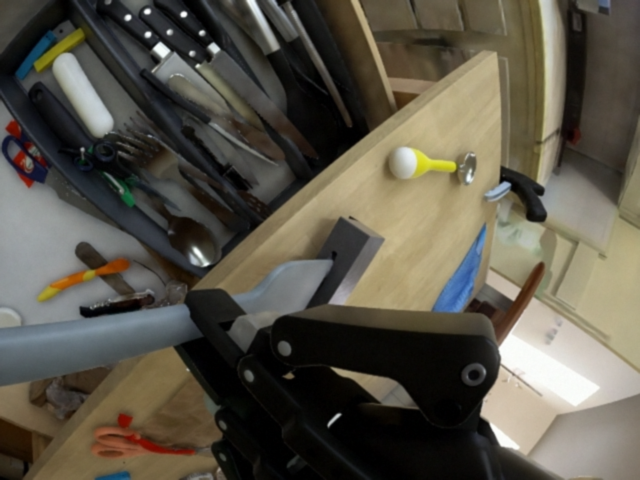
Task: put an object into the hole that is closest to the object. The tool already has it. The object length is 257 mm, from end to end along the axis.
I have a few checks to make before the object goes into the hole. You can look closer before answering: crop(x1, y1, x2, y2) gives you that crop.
crop(0, 90, 390, 480)
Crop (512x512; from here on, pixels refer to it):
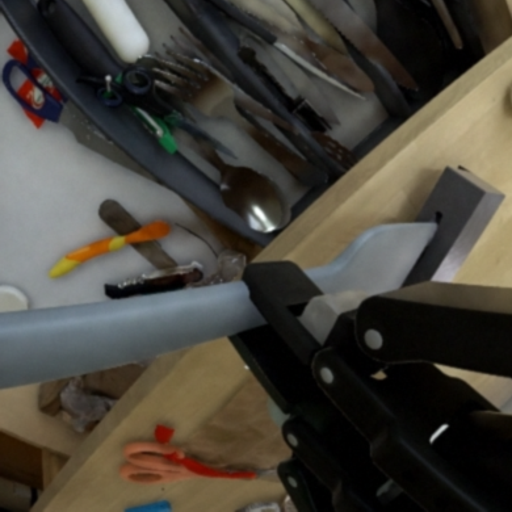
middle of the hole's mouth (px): (415, 255)
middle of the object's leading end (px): (415, 261)
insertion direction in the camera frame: [0.49, 0.04, 0.87]
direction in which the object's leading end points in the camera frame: [0.45, 0.02, 0.89]
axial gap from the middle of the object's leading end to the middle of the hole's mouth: 2 mm
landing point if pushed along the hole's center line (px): (416, 260)
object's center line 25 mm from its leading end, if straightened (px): (391, 266)
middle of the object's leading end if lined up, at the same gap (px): (413, 255)
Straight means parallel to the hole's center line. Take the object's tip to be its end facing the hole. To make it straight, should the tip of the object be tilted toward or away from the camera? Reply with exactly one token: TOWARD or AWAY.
TOWARD
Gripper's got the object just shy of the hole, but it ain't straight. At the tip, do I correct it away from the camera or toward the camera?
Toward
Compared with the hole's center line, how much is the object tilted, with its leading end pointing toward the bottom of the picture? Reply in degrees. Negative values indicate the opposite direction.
-2
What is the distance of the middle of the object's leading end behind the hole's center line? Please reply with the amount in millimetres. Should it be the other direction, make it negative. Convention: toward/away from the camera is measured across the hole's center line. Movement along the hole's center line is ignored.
-1
